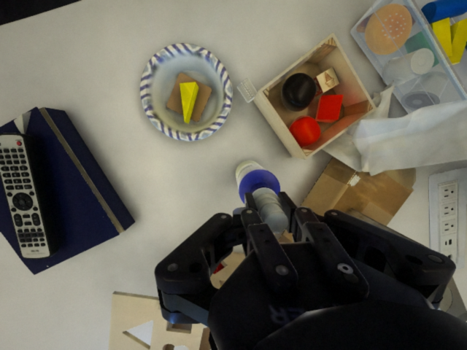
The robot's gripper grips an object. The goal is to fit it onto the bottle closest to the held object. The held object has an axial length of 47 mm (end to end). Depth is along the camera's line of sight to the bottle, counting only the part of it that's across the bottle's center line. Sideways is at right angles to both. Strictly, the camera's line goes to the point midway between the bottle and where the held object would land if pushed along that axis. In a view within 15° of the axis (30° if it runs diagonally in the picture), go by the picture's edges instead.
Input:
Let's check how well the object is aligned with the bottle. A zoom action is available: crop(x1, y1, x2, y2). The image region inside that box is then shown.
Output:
crop(200, 150, 300, 250)
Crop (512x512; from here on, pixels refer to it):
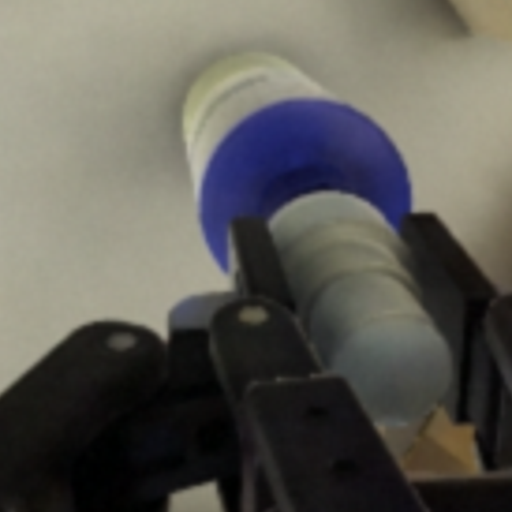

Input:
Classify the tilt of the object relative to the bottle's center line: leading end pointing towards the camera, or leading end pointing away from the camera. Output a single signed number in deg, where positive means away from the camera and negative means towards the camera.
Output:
0

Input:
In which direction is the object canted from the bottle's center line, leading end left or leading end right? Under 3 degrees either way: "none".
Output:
none

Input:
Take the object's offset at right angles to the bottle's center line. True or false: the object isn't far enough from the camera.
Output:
True

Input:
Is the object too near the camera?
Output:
Yes
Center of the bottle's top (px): (319,227)
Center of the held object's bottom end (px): (325,260)
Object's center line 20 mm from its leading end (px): (347,298)
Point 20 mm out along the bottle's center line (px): (337,257)
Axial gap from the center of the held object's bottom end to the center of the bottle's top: 21.9 mm
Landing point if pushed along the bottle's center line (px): (306,227)
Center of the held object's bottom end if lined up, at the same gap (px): (339,260)
